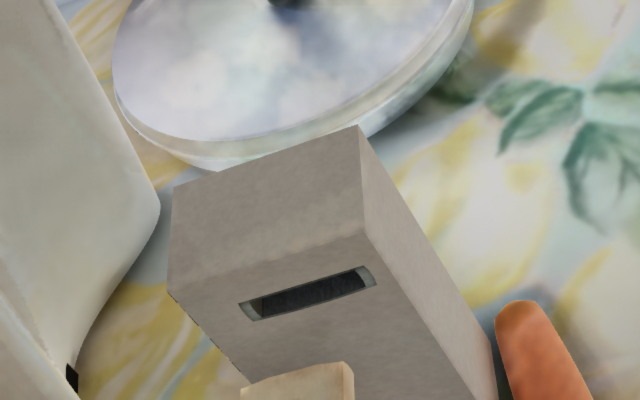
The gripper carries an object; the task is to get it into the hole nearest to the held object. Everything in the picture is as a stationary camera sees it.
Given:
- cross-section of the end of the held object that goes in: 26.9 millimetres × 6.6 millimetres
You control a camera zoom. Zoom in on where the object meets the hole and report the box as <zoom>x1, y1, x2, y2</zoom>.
<zoom>140, 130, 410, 400</zoom>
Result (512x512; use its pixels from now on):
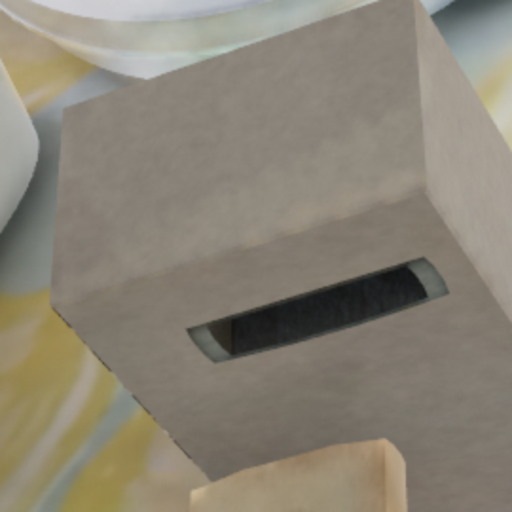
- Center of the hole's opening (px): (318, 313)
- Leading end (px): (296, 467)
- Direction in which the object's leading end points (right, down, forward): [0.00, -0.72, 0.69]
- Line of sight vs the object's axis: 55°

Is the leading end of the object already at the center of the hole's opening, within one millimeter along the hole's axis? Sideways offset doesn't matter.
No
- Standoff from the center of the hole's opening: 20.1 mm
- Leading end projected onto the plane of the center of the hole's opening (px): (293, 333)

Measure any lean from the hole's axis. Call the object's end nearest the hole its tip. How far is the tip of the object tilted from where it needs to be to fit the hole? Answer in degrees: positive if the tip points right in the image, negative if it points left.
+2°

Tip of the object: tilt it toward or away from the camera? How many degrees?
Toward, 2°

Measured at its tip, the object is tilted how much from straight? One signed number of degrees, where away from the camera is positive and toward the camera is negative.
+2°

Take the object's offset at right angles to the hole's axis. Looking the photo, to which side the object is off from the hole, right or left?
Left

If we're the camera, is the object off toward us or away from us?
away from us

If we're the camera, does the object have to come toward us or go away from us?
toward us

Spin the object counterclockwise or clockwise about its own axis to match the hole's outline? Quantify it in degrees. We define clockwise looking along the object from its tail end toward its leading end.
1° clockwise
